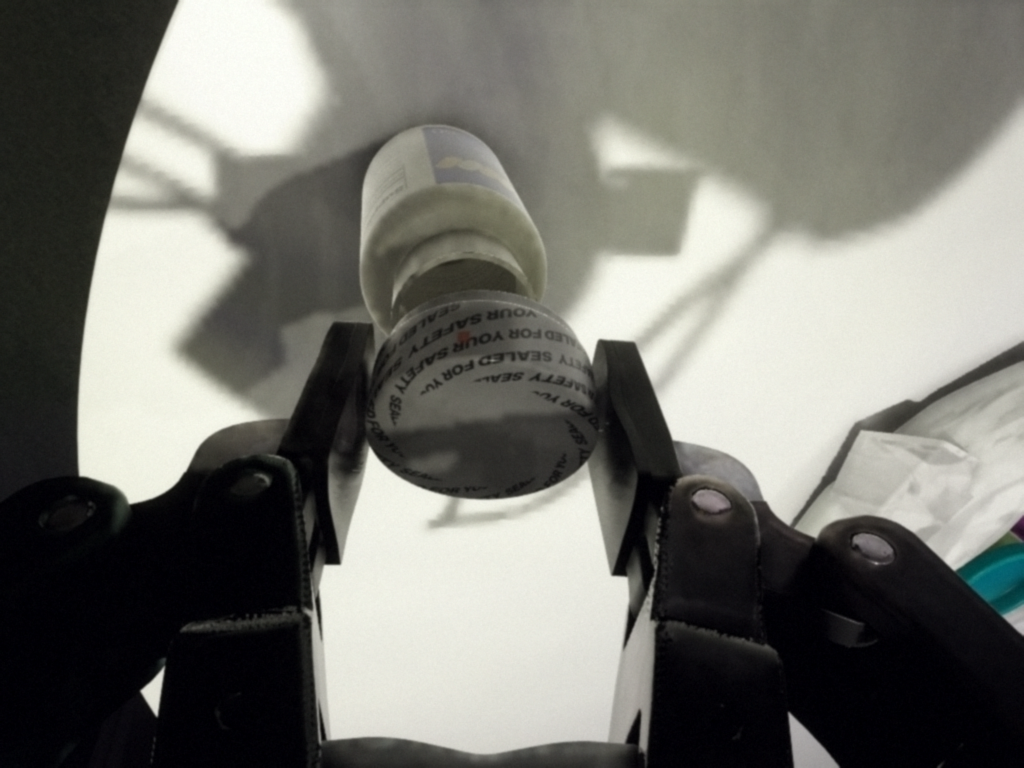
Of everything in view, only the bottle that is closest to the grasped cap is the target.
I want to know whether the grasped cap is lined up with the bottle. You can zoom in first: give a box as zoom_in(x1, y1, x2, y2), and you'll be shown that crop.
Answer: zoom_in(290, 120, 700, 530)
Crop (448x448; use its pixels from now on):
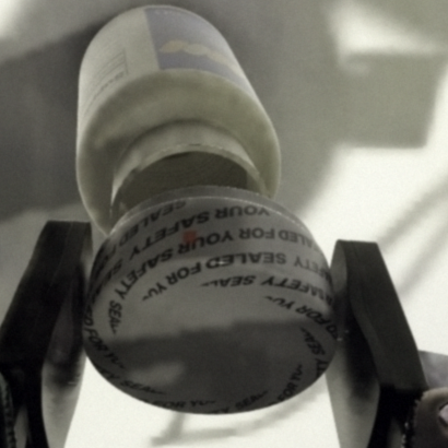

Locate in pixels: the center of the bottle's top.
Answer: (192, 221)

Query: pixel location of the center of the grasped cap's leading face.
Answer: (212, 267)

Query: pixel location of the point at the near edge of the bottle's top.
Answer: (173, 147)

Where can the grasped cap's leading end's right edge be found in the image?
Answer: (321, 257)

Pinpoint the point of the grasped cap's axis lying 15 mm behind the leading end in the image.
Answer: (210, 337)

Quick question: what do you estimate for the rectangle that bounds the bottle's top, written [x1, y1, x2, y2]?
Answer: [109, 145, 272, 288]

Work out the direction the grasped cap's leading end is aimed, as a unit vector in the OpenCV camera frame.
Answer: [0.00, -0.75, 0.66]

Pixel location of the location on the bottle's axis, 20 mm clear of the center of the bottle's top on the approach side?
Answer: (206, 276)

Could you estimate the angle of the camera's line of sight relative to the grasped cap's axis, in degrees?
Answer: 47°

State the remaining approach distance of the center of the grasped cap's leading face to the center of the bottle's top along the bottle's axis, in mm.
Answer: 24 mm

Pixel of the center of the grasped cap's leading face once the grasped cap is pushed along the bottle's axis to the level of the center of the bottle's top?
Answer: (195, 203)

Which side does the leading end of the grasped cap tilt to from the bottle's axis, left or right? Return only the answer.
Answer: Right

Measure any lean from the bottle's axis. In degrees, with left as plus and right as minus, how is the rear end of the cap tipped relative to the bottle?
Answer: +12°

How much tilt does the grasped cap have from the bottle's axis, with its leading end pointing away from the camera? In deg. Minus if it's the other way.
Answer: -11

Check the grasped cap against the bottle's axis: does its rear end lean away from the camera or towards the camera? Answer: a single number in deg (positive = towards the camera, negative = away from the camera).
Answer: -11

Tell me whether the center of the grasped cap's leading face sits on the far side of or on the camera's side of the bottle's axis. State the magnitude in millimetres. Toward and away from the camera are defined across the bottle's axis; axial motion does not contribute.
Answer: Camera's side, 4 mm

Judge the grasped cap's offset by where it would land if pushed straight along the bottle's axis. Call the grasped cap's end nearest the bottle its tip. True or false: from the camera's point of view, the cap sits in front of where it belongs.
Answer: True

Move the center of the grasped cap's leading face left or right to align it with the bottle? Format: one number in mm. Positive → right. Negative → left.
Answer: -1

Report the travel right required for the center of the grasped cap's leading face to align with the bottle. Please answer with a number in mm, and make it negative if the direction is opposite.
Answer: -1
